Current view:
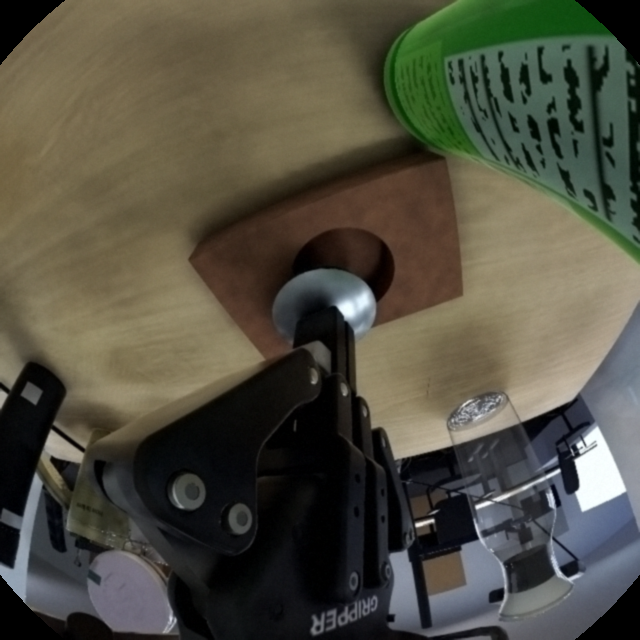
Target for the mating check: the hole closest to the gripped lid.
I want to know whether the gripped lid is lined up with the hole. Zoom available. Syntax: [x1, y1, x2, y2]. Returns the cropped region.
[170, 160, 430, 420]
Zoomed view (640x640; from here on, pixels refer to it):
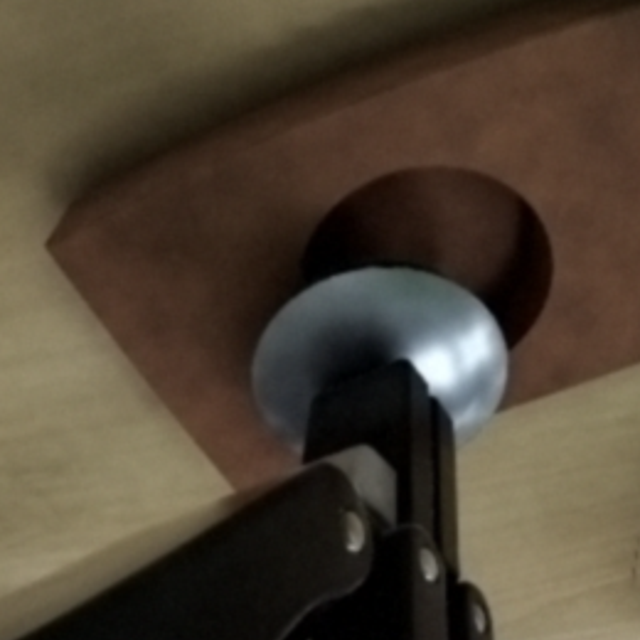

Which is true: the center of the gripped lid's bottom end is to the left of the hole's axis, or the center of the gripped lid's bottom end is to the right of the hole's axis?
left

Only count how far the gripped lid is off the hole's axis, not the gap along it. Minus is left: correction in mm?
13.0 mm

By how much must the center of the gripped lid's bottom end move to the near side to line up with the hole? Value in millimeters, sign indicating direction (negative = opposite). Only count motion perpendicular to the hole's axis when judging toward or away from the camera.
11.3

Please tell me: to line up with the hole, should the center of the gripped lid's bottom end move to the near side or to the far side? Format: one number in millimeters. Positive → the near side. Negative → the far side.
11.3

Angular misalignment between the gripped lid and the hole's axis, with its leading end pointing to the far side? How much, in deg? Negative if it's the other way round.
3

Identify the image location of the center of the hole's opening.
(428, 284)

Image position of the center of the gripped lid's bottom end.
(378, 357)

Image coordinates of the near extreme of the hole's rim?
(408, 168)

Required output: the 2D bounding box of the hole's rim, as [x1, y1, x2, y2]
[299, 166, 552, 382]

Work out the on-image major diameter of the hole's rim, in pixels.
256

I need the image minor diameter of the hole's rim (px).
214

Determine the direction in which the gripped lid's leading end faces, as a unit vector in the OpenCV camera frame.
[-0.07, -0.62, 0.78]

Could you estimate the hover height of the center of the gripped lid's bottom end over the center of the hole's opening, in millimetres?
6.0

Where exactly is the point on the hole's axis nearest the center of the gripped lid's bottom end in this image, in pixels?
(433, 301)

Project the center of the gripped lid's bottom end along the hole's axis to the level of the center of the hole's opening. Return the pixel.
(375, 340)
